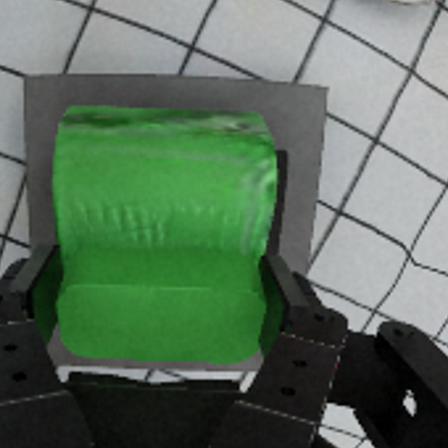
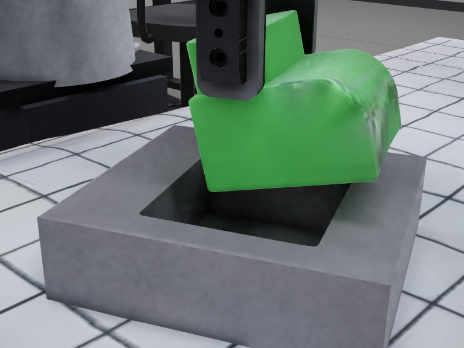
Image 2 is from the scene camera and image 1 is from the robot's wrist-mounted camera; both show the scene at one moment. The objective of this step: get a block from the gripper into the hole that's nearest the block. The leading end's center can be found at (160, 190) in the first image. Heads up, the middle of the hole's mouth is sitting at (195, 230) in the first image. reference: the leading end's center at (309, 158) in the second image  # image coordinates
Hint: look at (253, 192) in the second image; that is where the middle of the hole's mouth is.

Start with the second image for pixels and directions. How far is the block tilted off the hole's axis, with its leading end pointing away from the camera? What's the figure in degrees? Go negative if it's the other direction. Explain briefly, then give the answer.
If it were straight, the block would be seen about 69° from end-on
It's seen about 73° from end-on
Its rear end leans 73 - 69 = 4° away from the camera, so its leading end points towards the camera
=> -4

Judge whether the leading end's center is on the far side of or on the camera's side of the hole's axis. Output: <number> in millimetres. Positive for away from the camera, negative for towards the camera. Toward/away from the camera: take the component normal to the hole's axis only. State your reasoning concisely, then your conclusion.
The second image: leading end at (309, 158), hole at (253, 192)
The first image: leading end at (160, 190), hole at (195, 230)
Let g be the gap along the axis, d the offset away from the second image's camera, and s the offset to the right in the second image
s ≈ 21.4 mm
In the second image it looks 14.0 mm out along the axis: 0.91 g + 0.41 d - 0.02 s = 14.0
In the first image it looks -9.7 mm across the axis (right is positive): -1.0 d - 0.05 s = -9.7
Solving: g = 12.0 mm, d = 8.6 mm
=> 8.6

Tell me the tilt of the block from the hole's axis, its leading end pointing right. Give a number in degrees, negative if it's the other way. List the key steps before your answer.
Leading end at (309, 158)
50 mm back along its center line: (286, 31)
If it were straight, that would be at (316, 30)
The difference has a component of 29.8 px left
At about 2.73 px/mm, that's 29.8 / 2.73 = 10.9 mm
Its rear end leans asin(10.9 / 50) = 13° that way, so its leading end points right
=> 13

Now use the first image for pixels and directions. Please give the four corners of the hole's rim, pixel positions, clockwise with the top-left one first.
(108, 141), (289, 150), (271, 309), (108, 304)

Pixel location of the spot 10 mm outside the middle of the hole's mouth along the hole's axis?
(197, 238)

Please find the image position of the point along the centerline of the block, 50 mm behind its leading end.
(157, 273)

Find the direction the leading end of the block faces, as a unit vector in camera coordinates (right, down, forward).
[0.04, -0.60, 0.80]

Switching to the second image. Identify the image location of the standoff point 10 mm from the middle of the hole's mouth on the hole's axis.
(253, 168)

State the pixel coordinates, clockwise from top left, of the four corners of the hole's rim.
(134, 214), (207, 152), (356, 173), (317, 247)

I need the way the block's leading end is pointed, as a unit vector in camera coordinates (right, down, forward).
[0.21, 0.93, 0.30]

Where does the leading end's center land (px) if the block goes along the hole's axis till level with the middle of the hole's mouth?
(308, 186)

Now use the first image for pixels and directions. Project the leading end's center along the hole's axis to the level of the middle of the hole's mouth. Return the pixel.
(160, 183)
